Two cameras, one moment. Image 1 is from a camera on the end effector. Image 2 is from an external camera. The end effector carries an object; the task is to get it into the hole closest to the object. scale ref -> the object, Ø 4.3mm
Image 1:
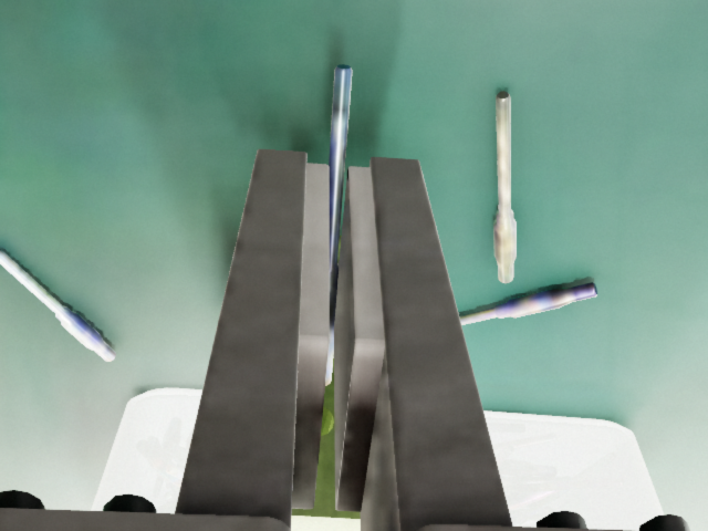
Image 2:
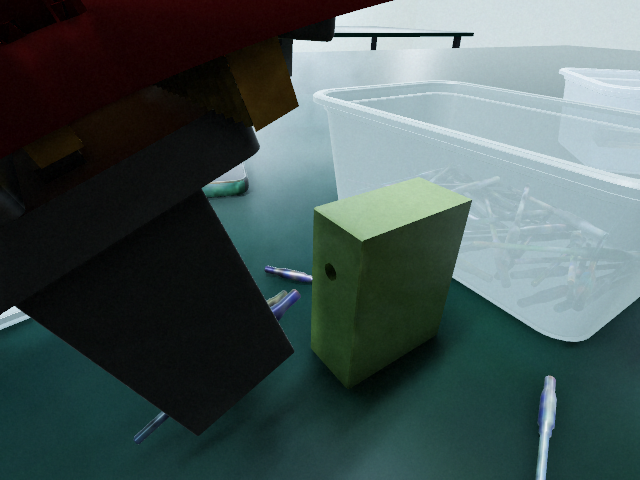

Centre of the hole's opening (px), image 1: (317, 420)
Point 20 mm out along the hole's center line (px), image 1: (330, 368)
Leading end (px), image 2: (297, 292)
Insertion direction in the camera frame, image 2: [0.81, -0.28, 0.51]
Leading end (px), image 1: (321, 381)
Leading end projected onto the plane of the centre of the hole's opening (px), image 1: (314, 410)
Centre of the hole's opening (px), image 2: (330, 271)

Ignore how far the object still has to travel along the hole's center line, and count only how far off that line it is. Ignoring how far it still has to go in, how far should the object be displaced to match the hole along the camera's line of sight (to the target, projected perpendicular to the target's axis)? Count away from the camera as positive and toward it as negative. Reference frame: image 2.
-0.9 mm

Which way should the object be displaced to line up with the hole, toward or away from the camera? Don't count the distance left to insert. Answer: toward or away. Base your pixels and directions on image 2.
toward

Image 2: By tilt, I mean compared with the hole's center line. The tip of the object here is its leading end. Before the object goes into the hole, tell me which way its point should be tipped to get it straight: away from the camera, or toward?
Away

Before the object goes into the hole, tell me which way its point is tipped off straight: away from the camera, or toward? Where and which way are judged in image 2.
Toward
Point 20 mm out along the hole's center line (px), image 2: (267, 297)
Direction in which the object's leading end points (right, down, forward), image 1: [-0.08, 0.85, 0.52]
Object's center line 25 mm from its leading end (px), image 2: (224, 359)
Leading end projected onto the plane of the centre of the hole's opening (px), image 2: (331, 278)

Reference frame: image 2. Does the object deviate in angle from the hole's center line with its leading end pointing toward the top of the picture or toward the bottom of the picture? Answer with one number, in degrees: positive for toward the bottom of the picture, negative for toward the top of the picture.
-20

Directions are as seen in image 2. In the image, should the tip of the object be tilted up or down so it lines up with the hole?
down
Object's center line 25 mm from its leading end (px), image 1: (331, 245)
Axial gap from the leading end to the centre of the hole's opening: 11.2 mm

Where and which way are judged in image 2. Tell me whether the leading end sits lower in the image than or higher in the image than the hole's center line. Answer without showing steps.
Lower

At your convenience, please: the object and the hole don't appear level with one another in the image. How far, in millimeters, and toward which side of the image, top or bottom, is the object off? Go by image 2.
Toward the bottom, 1.8 mm

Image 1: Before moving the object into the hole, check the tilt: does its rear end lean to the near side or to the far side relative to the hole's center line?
Far side

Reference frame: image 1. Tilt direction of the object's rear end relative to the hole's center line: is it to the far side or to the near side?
Far side

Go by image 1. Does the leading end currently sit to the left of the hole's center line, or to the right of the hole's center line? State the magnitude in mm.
Left, 0.9 mm

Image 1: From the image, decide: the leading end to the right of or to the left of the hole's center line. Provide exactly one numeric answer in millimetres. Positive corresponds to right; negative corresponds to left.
-0.9
